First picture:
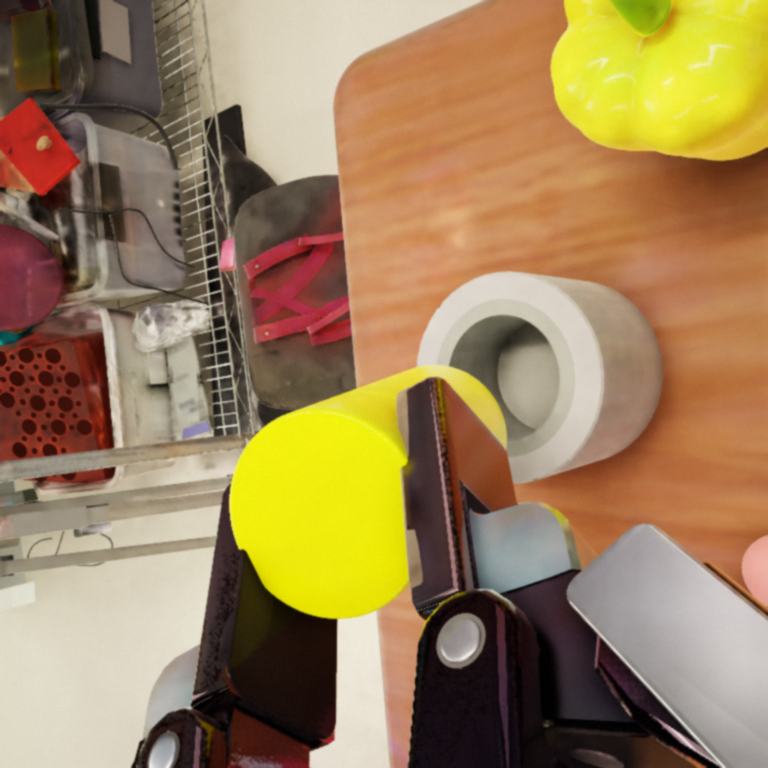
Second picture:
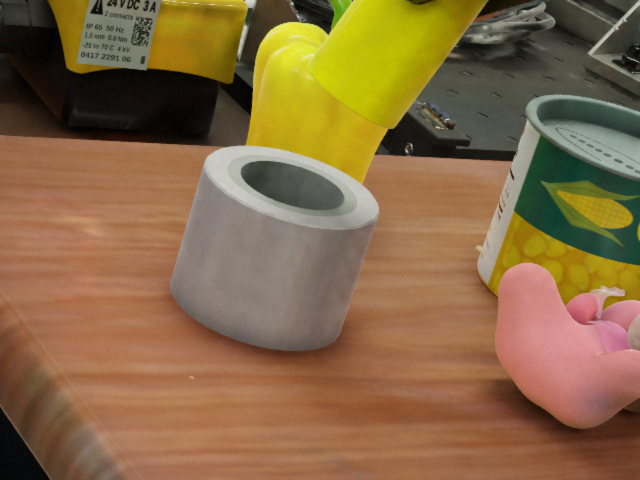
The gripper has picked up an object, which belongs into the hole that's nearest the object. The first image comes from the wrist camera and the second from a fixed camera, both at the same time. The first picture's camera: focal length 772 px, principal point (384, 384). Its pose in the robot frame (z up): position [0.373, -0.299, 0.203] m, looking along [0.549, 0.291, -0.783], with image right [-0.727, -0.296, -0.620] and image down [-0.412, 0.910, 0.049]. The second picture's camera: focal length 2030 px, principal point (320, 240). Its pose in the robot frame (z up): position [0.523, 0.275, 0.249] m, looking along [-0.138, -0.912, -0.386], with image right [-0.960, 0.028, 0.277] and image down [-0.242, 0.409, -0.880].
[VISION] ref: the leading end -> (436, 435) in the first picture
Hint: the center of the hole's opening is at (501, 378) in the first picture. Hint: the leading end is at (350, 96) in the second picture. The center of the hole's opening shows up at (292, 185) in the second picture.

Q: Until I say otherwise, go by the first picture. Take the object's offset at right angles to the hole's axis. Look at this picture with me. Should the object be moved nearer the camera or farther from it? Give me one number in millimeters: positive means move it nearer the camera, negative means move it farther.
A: -1.7 mm

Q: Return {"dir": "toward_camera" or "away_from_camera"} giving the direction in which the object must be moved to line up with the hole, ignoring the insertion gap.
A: {"dir": "away_from_camera"}
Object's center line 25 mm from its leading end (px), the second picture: (403, 22)
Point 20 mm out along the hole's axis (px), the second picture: (312, 121)

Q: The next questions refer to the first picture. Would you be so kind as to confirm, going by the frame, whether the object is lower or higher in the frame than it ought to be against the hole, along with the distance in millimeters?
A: Lower, 10.7 mm

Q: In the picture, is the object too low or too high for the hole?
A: It's too low in the picture.
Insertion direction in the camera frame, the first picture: [0.62, -0.05, 0.78]
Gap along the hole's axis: 32.5 mm
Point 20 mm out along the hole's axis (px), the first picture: (455, 382)
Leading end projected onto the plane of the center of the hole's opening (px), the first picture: (513, 421)

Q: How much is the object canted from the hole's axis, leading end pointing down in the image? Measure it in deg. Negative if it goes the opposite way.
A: -7
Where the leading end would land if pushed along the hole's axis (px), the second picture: (317, 202)

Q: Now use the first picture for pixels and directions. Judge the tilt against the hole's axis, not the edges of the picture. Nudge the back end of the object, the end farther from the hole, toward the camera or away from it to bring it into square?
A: Away from it

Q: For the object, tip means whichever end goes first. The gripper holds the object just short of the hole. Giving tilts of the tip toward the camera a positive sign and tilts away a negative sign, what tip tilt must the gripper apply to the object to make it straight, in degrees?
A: +18°

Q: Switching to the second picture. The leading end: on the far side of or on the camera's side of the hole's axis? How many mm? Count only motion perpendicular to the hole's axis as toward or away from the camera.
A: Camera's side, 7.2 mm

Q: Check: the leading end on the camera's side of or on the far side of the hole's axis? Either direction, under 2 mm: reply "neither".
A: Camera's side

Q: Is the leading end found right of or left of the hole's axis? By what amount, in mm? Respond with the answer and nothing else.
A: Right, 8.1 mm

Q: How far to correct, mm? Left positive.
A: 8.1 mm
